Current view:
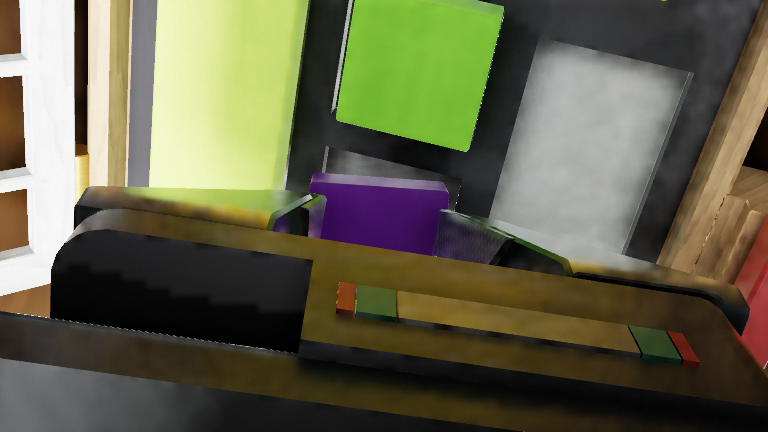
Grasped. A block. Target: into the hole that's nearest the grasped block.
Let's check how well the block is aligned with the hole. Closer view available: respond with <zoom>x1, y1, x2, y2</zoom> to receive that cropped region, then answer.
<zoom>230, 100, 490, 360</zoom>
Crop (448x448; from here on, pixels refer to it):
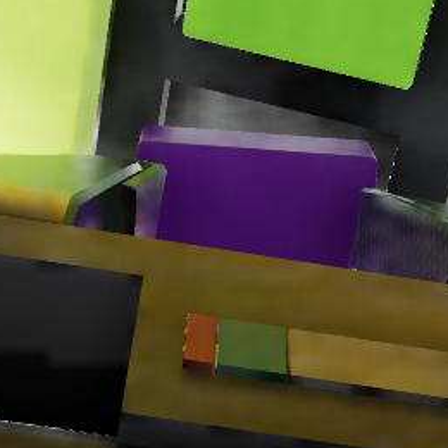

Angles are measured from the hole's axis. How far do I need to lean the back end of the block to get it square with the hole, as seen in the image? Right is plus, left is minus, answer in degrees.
-6.3°

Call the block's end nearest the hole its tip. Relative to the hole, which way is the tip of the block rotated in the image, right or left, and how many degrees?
Left, 6.3 degrees

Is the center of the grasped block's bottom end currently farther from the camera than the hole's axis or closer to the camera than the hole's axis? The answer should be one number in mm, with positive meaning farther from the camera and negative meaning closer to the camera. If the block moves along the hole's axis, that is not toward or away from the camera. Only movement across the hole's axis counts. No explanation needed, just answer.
-0.4

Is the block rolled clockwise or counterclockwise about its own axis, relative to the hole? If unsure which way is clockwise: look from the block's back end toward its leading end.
Counterclockwise

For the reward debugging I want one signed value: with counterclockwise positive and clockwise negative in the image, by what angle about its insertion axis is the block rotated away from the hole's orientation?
6.8°

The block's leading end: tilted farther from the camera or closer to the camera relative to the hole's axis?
Farther

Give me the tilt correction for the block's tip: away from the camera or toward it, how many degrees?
Toward the camera, 18.2°

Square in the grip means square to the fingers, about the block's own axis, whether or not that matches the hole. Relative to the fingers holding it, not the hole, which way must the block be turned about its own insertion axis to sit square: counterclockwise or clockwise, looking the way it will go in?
Clockwise

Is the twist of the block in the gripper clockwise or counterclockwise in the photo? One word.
counterclockwise
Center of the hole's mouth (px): [261, 210]
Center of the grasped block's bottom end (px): [247, 241]
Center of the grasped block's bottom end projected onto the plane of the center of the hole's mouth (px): [260, 207]
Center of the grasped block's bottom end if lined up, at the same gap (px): [248, 244]
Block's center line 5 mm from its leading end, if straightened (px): [239, 262]
